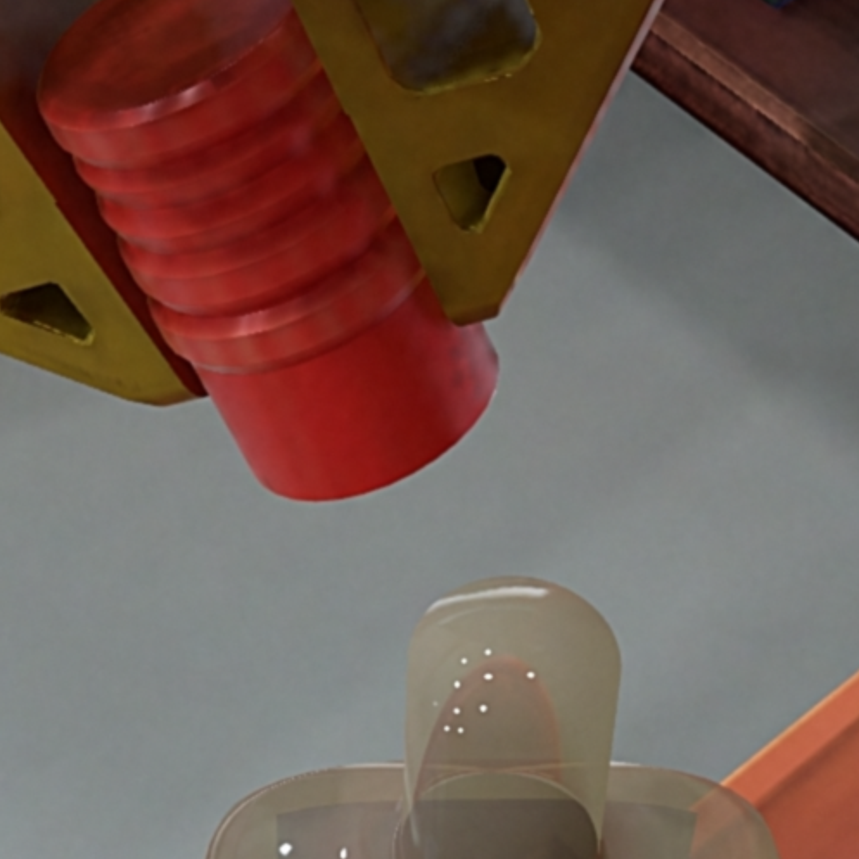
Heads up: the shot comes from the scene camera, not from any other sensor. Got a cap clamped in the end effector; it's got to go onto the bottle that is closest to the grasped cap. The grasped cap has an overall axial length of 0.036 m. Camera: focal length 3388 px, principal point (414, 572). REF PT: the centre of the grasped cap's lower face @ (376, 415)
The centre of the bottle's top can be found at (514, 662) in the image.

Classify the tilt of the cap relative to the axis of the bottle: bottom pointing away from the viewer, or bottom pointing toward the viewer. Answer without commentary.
Toward
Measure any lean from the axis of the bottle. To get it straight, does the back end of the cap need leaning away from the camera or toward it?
Toward the camera
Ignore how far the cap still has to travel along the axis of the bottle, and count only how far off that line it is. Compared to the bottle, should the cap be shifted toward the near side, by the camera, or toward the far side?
Toward the far side, 4.1 mm.
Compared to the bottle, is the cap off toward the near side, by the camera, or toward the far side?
Toward the near side, 4.1 mm.
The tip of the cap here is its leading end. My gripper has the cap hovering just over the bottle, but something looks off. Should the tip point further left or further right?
Further left.
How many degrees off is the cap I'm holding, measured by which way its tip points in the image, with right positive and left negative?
25°
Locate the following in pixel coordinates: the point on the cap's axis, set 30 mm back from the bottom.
(211, 98)
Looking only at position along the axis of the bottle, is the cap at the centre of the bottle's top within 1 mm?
No
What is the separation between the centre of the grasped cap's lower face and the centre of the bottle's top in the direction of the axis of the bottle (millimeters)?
37.7 mm
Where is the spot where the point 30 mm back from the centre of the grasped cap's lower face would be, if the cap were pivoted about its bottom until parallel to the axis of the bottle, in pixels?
(382, 142)
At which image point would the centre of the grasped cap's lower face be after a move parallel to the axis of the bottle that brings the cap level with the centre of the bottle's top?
(370, 693)
